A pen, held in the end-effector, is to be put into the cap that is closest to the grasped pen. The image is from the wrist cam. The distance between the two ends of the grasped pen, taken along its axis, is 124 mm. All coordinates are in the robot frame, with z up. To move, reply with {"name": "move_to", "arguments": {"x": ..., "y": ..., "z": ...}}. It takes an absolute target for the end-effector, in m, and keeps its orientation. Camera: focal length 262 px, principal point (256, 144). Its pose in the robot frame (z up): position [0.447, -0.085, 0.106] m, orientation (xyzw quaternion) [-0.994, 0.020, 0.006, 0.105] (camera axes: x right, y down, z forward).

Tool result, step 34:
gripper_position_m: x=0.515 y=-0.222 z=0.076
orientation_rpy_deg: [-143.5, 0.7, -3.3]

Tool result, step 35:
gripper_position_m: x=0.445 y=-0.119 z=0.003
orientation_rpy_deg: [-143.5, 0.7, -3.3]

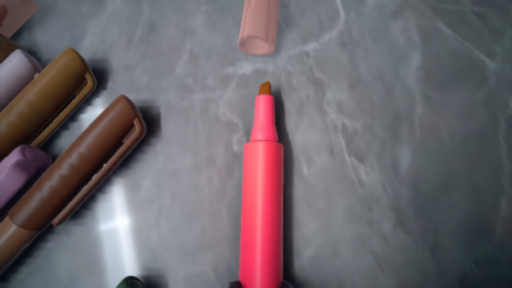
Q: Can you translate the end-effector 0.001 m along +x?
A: {"name": "move_to", "arguments": {"x": 0.446, "y": -0.119, "z": 0.003}}

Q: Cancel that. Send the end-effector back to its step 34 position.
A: {"name": "move_to", "arguments": {"x": 0.515, "y": -0.222, "z": 0.076}}
